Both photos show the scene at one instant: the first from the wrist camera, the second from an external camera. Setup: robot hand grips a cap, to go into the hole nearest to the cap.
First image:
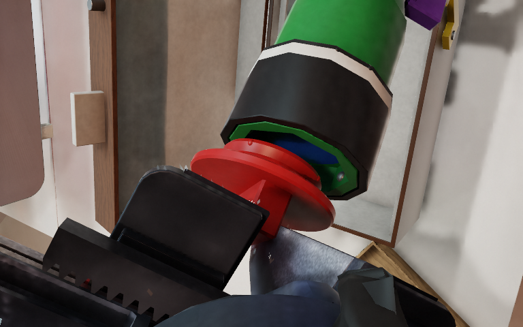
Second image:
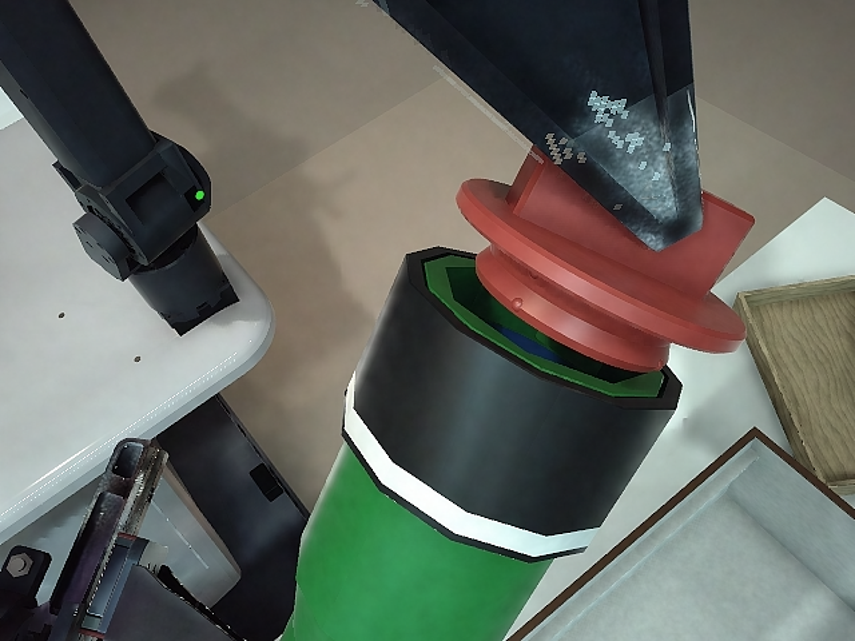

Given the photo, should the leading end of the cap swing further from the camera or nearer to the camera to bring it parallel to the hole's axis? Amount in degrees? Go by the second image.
1° further

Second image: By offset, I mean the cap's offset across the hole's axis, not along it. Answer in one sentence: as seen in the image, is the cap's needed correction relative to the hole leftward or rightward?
Its needed correction is leftward.

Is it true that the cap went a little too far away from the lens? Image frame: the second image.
No

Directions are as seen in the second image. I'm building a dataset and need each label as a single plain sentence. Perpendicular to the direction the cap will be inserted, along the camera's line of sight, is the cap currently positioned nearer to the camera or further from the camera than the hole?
It is positioned nearer to the camera.

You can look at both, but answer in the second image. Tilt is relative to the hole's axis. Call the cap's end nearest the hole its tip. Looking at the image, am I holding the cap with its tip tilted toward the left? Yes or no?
Yes

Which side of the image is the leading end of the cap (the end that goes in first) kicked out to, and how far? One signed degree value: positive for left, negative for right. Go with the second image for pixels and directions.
2°
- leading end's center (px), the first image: x=272, y=166
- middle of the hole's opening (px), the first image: x=291, y=162
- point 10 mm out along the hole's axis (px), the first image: x=283, y=184
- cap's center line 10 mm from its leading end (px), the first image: x=263, y=188
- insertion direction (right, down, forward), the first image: [0.36, -0.84, 0.40]
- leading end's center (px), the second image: x=567, y=312
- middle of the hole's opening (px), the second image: x=544, y=318
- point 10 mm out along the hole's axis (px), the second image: x=567, y=276
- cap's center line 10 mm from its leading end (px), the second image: x=593, y=267
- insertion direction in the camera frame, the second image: [-0.39, 0.85, 0.36]
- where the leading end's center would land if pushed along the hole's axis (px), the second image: x=555, y=333
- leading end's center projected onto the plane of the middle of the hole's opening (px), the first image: x=277, y=156
